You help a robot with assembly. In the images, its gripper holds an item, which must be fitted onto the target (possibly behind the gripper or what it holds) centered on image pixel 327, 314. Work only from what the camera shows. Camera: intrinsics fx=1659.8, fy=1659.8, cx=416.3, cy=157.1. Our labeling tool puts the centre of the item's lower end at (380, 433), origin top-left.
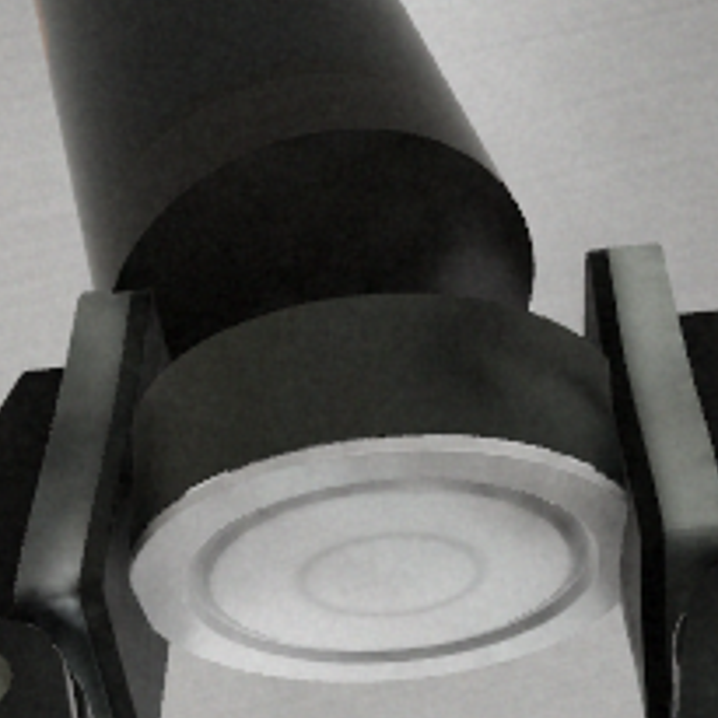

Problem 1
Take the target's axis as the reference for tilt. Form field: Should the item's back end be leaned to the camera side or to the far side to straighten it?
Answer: The back end should be leaned 13° to the camera side.

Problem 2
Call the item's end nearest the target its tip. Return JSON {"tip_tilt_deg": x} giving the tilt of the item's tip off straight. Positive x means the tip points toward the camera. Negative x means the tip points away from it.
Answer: {"tip_tilt_deg": 13}

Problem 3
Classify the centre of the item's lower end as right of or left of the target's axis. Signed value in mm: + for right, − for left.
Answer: 0.6

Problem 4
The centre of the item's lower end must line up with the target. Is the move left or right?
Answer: Left

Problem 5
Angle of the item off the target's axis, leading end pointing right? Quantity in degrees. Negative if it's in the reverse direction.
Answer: 15

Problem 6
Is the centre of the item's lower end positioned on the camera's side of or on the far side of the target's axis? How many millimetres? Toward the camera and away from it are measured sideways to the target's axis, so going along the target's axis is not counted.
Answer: 1.5 mm to the camera's side

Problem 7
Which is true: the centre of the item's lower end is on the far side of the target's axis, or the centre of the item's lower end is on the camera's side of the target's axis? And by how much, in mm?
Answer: 1.5 mm to the camera's side
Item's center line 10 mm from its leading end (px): (388, 544)
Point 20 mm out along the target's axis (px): (384, 465)
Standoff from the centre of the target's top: 18.0 mm
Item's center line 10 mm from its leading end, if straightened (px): (414, 520)
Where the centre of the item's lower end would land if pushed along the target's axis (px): (329, 300)
